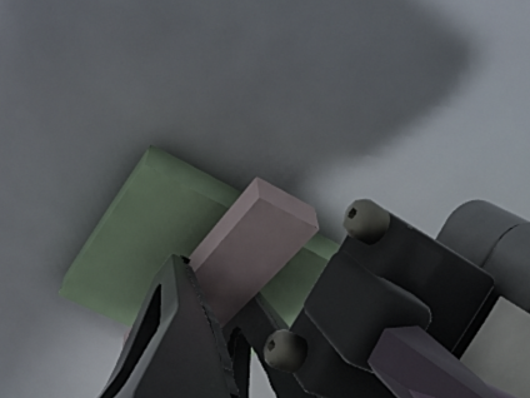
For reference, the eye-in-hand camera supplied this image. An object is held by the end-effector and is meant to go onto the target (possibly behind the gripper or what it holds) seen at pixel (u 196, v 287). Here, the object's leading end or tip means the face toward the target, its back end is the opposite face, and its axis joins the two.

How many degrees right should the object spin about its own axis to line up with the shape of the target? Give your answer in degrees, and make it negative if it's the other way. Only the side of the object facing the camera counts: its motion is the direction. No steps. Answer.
-2.1
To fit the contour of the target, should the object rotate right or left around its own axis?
Left
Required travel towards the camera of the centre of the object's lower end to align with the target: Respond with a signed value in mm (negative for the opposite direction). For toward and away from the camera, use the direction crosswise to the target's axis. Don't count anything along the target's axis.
-18
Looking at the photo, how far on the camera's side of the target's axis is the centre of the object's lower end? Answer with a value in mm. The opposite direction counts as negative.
18
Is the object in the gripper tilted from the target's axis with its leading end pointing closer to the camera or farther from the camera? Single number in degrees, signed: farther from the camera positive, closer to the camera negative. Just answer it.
7.1
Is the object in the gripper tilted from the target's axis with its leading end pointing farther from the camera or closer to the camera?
Farther
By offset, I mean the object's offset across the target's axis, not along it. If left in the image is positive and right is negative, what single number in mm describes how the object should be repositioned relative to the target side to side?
+3 mm
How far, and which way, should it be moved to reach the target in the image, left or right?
3 mm left
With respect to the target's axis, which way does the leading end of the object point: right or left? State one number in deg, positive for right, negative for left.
-7.3
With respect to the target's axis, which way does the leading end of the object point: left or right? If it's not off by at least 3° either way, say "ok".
Left
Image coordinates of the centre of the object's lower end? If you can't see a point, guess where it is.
[209, 278]
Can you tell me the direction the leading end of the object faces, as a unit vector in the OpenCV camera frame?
[-0.03, -0.64, 0.77]
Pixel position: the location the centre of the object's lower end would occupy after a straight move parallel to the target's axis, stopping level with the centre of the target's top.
[213, 254]
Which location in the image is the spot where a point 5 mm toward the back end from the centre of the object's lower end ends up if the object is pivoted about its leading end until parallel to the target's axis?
[207, 291]
